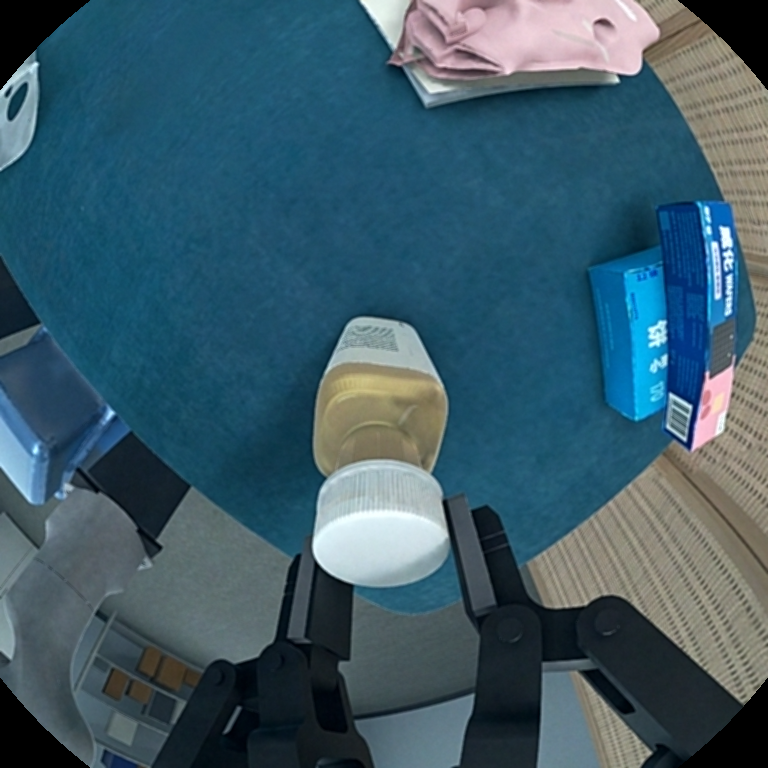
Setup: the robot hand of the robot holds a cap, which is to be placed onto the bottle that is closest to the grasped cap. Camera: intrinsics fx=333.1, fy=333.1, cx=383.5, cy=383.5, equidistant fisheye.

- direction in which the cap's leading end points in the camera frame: [-0.02, -0.44, 0.90]
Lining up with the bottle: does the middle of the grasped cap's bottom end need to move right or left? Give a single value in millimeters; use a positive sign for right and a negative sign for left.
-0.4
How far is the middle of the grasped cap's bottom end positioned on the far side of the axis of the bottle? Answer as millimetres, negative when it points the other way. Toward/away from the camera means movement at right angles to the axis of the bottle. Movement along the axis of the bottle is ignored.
-6.0
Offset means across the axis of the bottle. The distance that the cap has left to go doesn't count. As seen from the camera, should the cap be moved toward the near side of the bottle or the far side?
far
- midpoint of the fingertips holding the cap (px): (394, 547)
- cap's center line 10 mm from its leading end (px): (381, 532)
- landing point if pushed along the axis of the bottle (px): (380, 482)
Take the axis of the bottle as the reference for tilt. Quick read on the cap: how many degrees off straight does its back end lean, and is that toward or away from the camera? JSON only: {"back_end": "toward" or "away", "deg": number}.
{"back_end": "away", "deg": 4}
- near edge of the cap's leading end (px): (380, 458)
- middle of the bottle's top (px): (379, 496)
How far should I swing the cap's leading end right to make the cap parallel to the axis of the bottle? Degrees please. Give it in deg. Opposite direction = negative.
0
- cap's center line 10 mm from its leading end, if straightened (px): (381, 530)
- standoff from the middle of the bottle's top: 11.9 mm
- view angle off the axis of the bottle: 41°
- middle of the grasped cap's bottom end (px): (380, 506)
